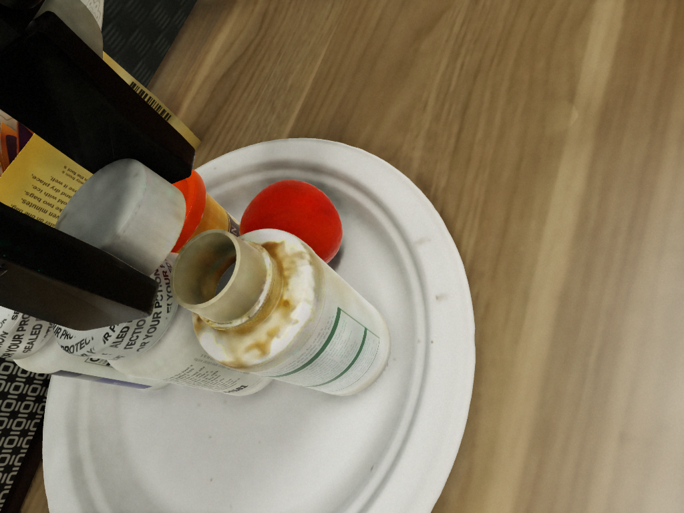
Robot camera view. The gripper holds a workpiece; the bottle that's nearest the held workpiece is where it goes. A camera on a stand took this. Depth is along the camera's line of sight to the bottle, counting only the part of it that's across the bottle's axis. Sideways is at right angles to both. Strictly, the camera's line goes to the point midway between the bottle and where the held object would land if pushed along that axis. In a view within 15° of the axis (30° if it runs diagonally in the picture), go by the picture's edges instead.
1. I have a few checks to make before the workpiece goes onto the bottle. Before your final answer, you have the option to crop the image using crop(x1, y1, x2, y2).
crop(50, 110, 300, 360)
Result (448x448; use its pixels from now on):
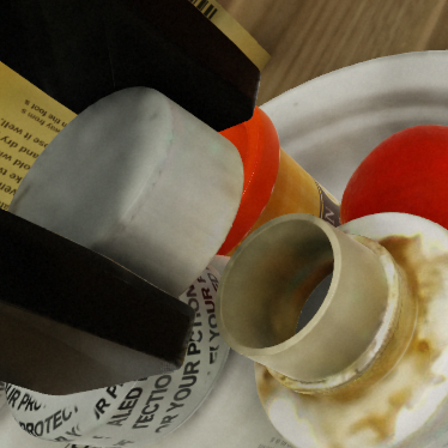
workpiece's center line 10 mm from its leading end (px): (89, 184)
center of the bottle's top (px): (275, 281)
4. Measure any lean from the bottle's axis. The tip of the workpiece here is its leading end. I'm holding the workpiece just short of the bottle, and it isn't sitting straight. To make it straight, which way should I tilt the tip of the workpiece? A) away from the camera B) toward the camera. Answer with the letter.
A
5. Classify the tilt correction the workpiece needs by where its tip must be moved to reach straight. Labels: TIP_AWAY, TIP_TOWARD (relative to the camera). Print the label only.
TIP_AWAY
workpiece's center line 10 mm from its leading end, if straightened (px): (91, 188)
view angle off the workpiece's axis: 61°
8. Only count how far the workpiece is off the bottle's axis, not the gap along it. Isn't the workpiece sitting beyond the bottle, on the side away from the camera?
Yes
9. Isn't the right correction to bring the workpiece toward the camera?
Yes
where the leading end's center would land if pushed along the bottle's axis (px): (246, 273)
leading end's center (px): (162, 227)
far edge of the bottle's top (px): (229, 256)
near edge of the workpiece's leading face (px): (217, 258)
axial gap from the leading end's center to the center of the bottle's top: 15 mm
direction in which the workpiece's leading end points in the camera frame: [0.44, 0.45, 0.78]
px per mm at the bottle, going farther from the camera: 5.1
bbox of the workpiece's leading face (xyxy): [83, 136, 246, 328]
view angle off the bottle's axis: 48°
